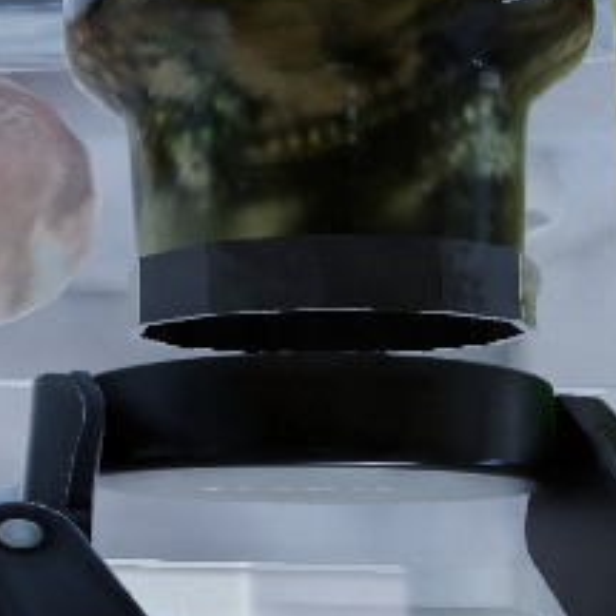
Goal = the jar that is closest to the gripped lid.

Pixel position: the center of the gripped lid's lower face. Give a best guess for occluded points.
(304, 392)

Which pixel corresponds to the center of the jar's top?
(325, 335)

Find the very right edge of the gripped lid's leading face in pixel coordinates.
(550, 391)

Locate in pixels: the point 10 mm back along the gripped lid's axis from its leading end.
(307, 472)

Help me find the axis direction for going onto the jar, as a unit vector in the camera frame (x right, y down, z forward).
[0.02, -0.98, 0.19]

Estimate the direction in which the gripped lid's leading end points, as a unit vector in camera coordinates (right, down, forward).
[0.03, -0.96, 0.27]

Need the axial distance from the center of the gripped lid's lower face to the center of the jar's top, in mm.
8

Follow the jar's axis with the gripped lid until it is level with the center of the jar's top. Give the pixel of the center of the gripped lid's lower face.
(303, 329)

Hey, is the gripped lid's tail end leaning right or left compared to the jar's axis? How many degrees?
0 degrees

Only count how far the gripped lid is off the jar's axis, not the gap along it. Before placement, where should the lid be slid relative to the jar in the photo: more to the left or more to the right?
It should be slid more to the right.

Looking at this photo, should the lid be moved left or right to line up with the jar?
It should be moved right.

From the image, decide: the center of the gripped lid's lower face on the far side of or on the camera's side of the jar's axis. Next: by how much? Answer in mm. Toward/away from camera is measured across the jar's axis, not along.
Unclear from this view: somewhere between 18 mm to the camera's side and 4 mm to the camera's side. A closer look or another angle would help.

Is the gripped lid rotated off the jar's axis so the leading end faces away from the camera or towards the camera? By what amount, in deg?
4 degrees away
